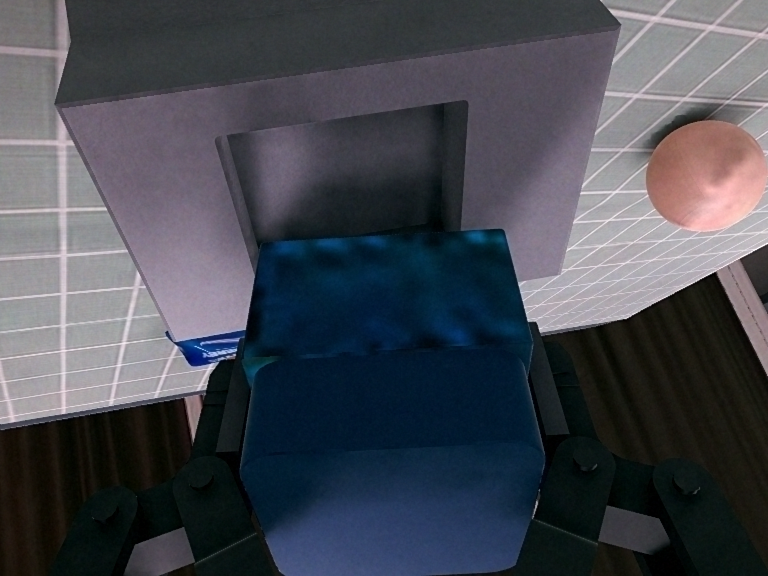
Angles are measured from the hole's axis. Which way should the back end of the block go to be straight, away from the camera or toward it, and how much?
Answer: Away from the camera, 6 degrees.
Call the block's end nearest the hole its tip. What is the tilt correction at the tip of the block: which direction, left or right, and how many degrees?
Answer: Left, 8°
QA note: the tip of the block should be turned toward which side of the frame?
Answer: Left
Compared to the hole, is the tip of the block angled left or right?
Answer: Right.
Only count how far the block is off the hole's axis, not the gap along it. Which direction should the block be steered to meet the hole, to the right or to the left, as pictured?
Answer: It should be steered to the left.
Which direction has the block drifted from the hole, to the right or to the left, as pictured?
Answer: It has drifted to the right.
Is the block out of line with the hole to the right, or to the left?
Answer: right
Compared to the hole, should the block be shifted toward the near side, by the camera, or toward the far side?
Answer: Toward the near side, 22.4 mm.
